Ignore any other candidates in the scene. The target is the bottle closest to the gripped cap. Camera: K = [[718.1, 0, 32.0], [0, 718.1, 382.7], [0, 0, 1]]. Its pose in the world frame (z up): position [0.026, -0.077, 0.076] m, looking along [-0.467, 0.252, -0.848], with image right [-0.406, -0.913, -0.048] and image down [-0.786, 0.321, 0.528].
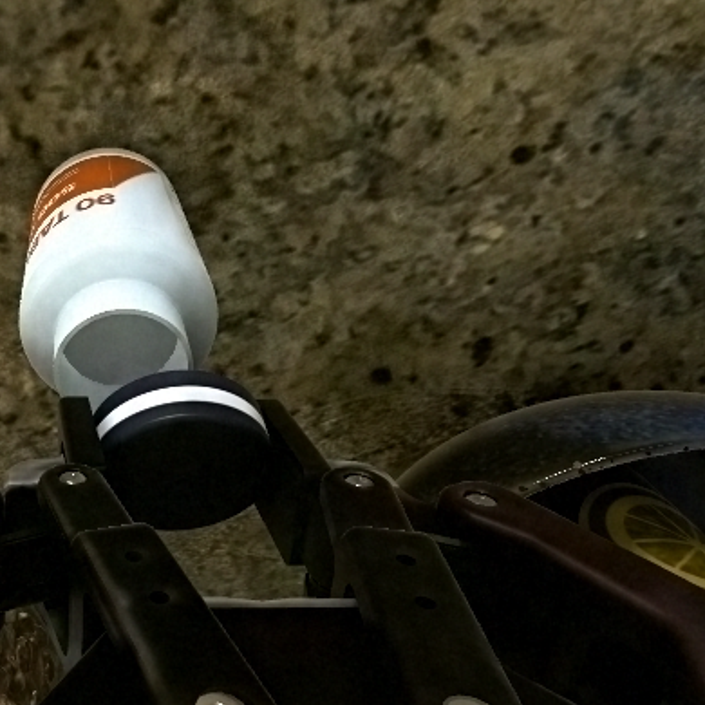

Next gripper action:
Tilt the gripped cap's tail end 12° nearer to the camera, pivoting on its leading end. Move the gripped cap 9.2 mm to the left and 15.6 mm nearer to the camera. Then slide it straight on.
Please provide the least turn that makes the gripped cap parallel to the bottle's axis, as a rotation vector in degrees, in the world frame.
[2, 12, 0]
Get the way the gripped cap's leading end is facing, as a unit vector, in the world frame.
[0.21, -0.04, -0.98]
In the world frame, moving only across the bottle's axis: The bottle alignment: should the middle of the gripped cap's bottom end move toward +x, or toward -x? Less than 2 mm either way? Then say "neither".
+x
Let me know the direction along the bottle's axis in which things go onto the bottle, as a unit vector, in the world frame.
[0.00, 0.00, -1.00]
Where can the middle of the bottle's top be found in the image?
(122, 371)
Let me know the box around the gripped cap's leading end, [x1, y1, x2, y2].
[87, 368, 261, 485]
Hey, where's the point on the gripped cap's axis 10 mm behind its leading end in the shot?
(179, 464)
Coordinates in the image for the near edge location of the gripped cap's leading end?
(165, 369)
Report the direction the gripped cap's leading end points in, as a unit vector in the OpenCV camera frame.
[0.00, -0.69, 0.72]
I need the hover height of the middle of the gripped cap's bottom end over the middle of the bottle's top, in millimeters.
4.2 mm
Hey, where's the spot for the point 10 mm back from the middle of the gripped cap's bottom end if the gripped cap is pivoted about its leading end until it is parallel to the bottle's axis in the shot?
(178, 458)
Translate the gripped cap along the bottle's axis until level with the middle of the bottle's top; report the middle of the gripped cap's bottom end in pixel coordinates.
(171, 421)
